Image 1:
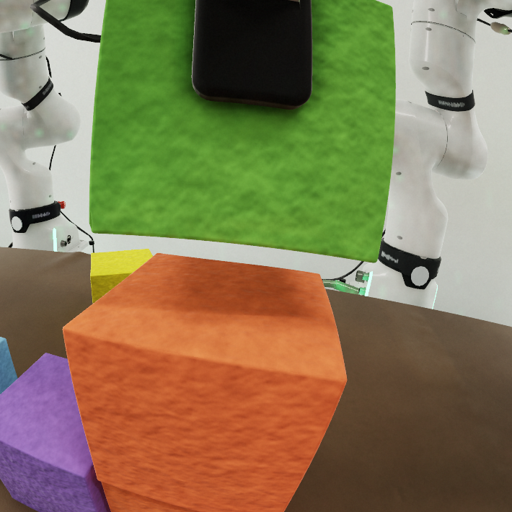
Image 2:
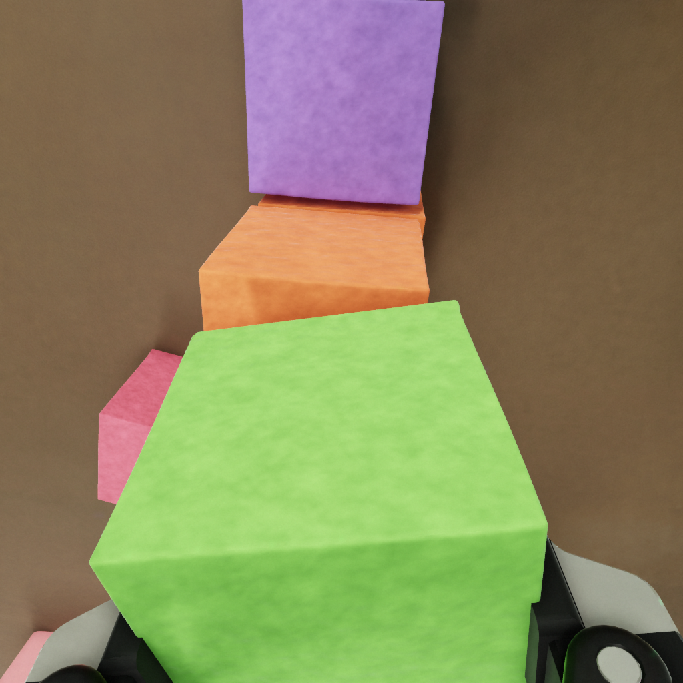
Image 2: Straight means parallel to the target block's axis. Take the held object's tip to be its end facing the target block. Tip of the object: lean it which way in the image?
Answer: Right
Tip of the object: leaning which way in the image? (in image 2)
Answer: Left
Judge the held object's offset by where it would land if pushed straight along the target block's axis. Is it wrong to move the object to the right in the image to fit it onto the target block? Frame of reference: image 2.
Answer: Yes
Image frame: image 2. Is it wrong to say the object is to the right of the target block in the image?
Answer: No
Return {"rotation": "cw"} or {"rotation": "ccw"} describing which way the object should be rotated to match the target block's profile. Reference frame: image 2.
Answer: {"rotation": "cw"}
